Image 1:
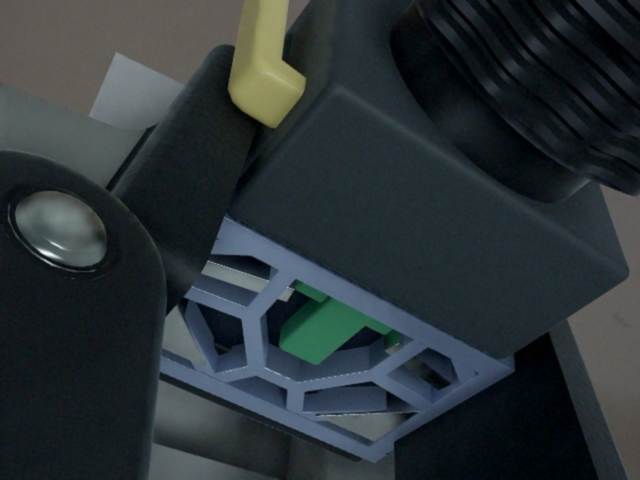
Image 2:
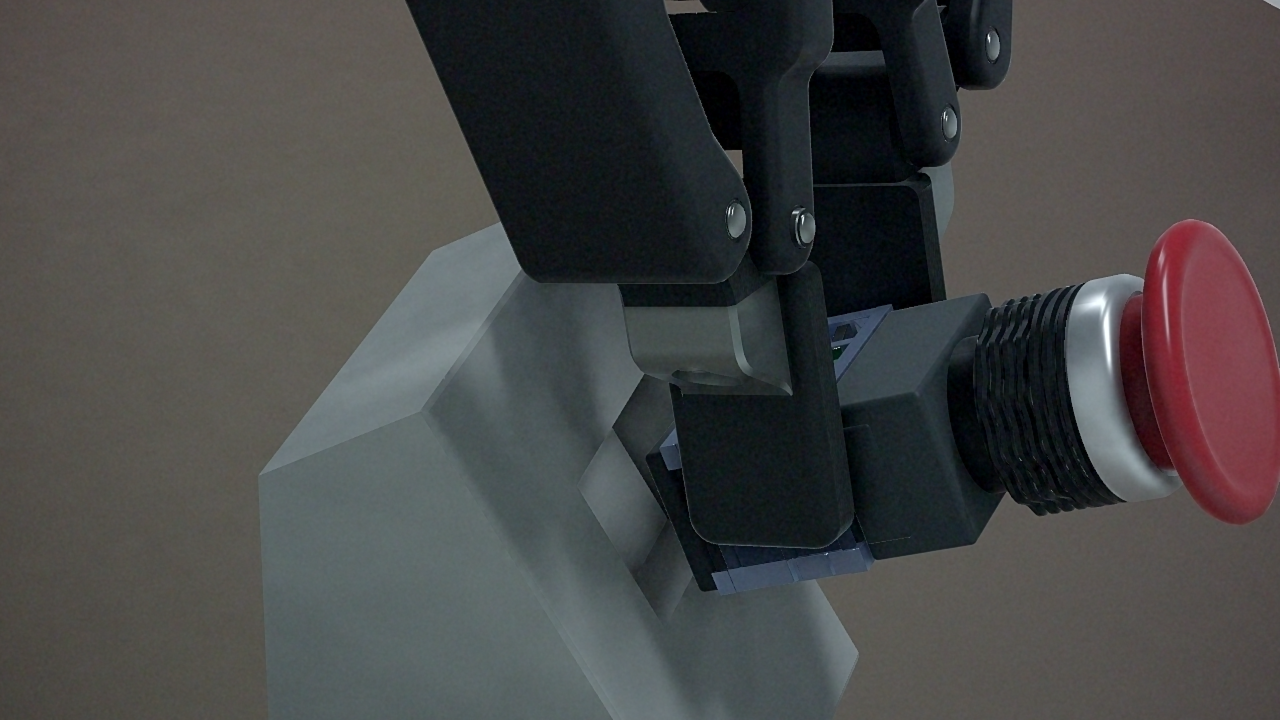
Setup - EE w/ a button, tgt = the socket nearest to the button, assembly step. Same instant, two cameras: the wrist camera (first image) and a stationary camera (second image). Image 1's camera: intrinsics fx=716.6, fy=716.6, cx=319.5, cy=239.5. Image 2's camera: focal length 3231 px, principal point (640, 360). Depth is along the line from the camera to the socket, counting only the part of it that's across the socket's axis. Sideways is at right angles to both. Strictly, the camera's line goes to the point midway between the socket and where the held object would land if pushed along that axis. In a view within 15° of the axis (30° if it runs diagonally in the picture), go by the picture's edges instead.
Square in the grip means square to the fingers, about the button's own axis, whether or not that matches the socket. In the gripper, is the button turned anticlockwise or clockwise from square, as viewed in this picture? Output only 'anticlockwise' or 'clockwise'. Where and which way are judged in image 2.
anticlockwise

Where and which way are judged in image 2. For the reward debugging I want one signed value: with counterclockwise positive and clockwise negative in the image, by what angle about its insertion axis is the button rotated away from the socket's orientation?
-3°

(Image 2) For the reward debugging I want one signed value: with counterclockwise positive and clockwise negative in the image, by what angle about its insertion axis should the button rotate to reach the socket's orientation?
3°

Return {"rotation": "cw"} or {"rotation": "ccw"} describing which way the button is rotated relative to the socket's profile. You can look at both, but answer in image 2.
{"rotation": "cw"}

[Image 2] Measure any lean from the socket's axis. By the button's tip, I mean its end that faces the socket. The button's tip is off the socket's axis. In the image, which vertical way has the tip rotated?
Up

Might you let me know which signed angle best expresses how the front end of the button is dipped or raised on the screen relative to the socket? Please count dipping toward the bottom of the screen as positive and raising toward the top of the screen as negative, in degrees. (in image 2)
-8°

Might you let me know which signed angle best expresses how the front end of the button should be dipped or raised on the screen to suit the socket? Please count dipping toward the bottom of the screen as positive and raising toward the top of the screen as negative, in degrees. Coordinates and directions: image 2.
+8°
